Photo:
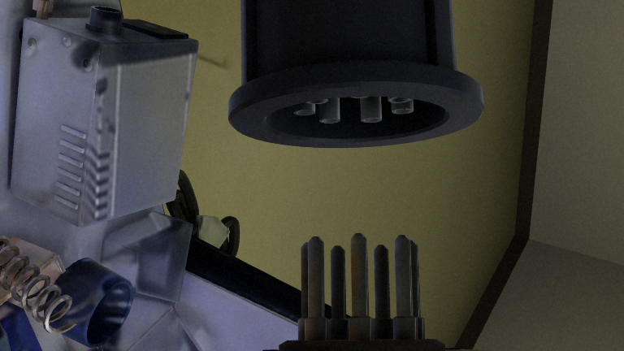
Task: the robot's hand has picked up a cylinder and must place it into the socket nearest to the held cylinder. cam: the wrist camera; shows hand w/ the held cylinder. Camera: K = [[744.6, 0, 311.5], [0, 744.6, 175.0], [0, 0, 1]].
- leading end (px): [359, 240]
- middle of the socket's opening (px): [355, 121]
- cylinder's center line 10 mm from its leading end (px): [361, 328]
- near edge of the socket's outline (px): [354, 97]
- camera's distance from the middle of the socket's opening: 8.9 cm
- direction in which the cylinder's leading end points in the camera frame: [-0.01, -0.98, 0.20]
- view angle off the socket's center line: 76°
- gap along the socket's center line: 14.1 mm
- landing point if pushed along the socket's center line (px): [355, 121]
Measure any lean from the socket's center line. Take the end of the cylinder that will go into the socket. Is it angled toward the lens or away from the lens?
Away from the lens
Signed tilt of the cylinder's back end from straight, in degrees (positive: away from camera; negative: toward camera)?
-2°
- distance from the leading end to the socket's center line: 0.0 mm
